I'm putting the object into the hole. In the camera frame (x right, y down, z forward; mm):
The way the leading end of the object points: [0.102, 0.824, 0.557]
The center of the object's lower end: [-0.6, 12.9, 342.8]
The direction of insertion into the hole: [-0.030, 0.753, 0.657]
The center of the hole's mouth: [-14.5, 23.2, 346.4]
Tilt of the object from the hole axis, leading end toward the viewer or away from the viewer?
Toward

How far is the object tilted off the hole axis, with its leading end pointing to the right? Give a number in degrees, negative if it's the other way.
8

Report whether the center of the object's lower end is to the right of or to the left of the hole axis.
Right

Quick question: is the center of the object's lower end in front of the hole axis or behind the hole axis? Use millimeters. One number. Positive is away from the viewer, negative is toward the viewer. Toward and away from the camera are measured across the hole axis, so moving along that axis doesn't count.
4.0
